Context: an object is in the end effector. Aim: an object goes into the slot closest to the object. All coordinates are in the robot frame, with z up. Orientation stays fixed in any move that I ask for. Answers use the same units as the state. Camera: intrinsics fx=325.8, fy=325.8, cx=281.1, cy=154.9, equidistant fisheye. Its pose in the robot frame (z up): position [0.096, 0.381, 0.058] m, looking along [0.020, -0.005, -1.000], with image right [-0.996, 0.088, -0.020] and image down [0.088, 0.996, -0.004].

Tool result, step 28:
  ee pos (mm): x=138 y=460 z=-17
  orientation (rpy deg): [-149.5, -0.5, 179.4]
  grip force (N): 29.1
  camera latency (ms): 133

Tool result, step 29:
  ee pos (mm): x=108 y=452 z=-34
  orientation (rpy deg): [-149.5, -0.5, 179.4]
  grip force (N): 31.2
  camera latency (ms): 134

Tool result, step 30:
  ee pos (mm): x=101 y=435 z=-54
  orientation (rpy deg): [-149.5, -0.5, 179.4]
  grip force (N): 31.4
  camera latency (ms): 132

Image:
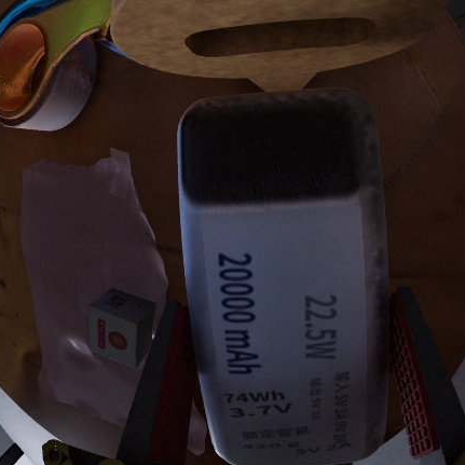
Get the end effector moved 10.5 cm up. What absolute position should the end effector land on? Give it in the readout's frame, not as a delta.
x=101 y=435 z=51
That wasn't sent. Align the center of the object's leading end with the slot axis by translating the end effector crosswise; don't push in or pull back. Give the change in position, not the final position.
x=-4 y=0 z=1
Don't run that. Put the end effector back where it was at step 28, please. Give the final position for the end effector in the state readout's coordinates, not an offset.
x=138 y=460 z=-17
